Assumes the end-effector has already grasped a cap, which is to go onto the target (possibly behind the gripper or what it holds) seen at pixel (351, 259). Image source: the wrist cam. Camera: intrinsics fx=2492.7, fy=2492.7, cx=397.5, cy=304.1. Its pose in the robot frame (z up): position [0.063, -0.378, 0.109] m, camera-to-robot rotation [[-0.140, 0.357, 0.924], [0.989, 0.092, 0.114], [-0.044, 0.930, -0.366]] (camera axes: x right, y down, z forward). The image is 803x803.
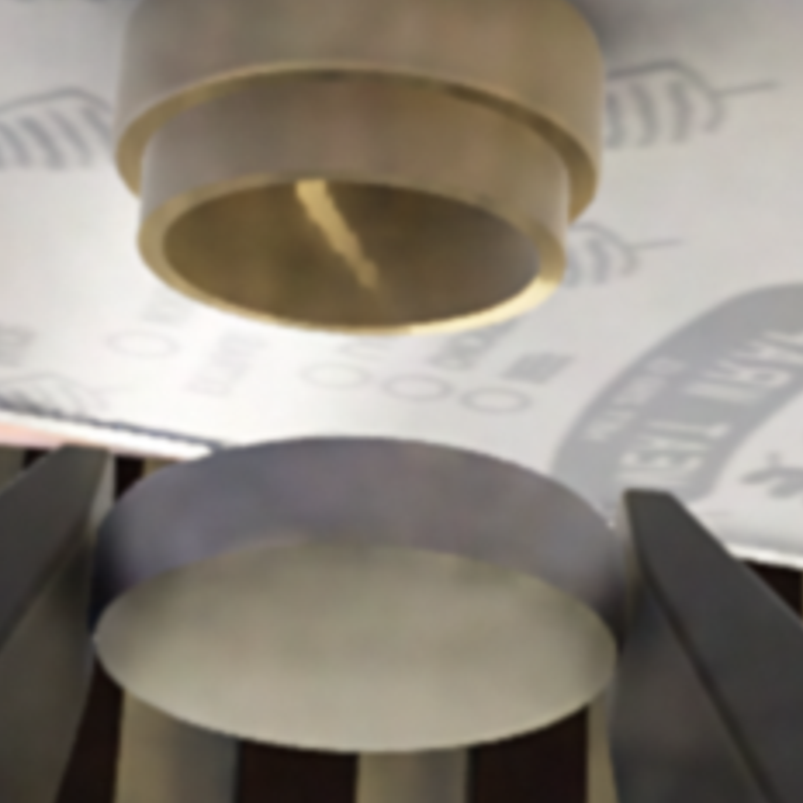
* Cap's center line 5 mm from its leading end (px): (357, 617)
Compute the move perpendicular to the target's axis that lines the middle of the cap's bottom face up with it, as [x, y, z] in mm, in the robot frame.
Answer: [0.1, -1.9, 0.0]
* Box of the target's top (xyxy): [136, 170, 567, 336]
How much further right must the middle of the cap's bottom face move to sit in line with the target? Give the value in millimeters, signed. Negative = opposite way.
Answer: -2
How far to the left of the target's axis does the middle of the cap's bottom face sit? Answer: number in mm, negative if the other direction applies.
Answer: -2
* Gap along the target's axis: 24 mm
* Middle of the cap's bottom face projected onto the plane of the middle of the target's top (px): (375, 261)
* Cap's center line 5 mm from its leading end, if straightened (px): (356, 620)
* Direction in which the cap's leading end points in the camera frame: [0.03, -0.86, 0.51]
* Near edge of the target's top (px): (354, 169)
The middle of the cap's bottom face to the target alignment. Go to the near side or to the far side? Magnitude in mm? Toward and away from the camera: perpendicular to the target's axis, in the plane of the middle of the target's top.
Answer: 0 mm
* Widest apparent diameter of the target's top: 432 px
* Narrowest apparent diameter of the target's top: 166 px
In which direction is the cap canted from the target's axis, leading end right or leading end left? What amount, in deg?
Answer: 1 degree left
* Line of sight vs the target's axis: 68 degrees
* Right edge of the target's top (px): (567, 271)
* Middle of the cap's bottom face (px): (359, 555)
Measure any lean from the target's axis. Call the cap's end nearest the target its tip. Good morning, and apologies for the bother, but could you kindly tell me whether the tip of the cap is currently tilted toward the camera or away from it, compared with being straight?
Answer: Away
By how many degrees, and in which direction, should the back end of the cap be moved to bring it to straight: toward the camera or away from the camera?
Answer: 9°, away from the camera
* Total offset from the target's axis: 2 mm
